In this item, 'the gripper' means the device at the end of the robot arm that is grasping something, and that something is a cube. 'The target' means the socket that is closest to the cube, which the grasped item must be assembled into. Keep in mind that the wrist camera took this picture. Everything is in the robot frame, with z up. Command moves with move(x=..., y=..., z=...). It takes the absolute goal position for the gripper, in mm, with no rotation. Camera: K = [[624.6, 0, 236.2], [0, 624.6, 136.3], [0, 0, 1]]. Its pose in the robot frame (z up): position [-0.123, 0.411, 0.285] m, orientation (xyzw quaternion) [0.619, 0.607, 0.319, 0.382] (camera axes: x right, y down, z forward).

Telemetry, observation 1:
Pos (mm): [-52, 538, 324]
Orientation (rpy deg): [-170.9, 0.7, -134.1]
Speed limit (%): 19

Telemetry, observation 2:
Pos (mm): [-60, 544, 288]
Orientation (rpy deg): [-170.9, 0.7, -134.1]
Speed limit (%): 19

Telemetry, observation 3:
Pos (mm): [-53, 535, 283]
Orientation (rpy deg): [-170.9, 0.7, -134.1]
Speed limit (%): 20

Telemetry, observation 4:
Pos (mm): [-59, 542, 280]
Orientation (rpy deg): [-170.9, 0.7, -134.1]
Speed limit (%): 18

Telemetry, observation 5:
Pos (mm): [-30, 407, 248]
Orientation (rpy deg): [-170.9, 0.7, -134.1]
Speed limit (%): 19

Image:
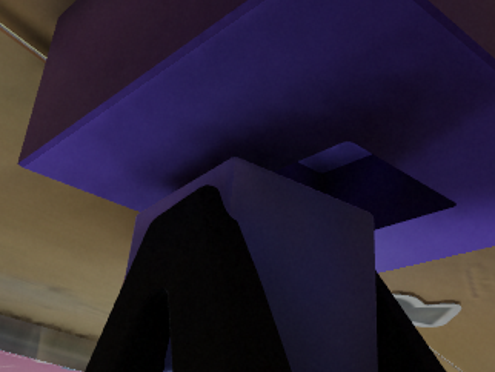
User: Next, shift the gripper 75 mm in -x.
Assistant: move(x=-105, y=407, z=248)
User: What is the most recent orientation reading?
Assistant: [-170.9, 0.7, -134.1]
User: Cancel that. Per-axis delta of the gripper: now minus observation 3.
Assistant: [23, -128, -35]
